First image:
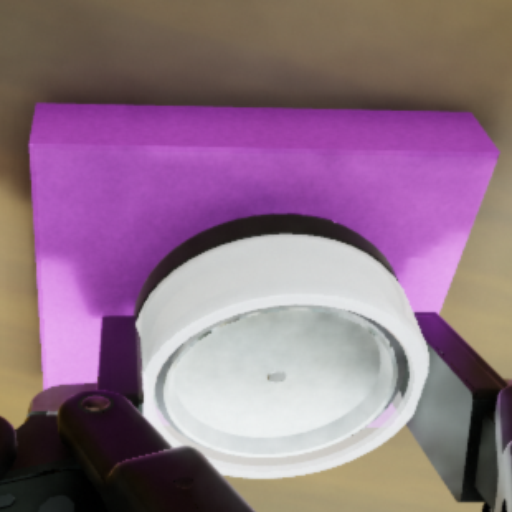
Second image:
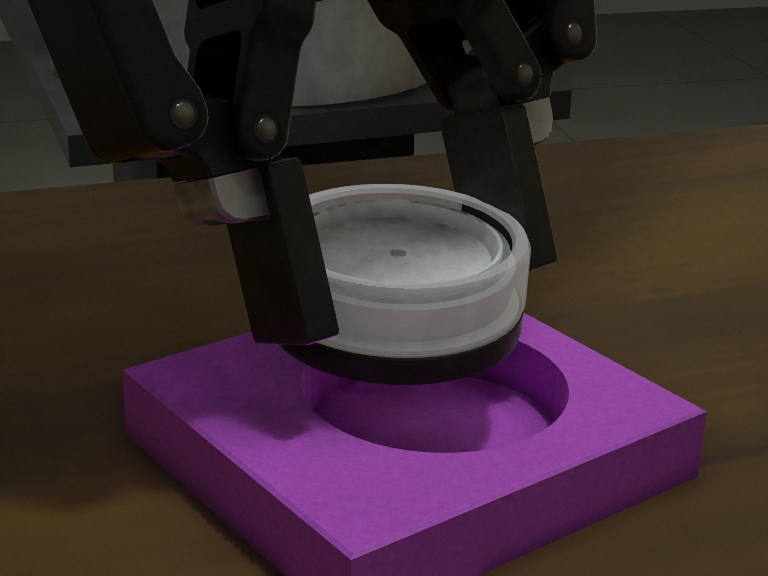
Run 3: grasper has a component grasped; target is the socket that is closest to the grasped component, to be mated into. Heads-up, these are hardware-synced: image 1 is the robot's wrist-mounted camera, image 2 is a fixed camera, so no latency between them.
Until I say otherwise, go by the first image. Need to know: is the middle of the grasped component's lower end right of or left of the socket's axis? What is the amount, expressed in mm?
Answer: 0.6 mm left
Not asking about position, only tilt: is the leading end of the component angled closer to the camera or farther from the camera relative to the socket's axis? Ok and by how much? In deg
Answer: 2° closer
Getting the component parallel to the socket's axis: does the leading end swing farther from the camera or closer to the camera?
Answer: farther
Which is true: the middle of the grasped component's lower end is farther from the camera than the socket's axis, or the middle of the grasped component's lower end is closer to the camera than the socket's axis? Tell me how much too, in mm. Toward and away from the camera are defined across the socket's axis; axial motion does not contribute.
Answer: 11.6 mm closer
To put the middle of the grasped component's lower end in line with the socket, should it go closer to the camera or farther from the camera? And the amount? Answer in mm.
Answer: 11.6 mm farther
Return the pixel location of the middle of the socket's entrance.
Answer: (266, 313)
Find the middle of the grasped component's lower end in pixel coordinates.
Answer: (263, 313)
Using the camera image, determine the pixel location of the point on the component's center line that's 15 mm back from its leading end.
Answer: (274, 366)
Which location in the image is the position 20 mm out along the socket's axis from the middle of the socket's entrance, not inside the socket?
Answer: (279, 376)
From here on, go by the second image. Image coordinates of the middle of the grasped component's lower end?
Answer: (393, 323)
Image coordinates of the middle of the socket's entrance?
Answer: (434, 382)
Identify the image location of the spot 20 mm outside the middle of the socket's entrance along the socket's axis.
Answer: (438, 303)
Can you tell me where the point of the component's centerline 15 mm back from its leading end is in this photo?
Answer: (397, 264)
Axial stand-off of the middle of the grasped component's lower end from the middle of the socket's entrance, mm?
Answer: 11.5 mm
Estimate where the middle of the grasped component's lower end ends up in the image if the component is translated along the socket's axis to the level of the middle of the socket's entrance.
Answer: (392, 368)
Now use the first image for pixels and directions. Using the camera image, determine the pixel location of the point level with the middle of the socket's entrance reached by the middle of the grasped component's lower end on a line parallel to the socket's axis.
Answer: (256, 279)
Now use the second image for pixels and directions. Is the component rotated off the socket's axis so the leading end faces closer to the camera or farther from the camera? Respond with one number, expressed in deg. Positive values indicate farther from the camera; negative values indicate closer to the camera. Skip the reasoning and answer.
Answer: 1
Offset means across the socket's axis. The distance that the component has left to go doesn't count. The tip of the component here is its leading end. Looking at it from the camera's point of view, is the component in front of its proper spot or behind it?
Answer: behind
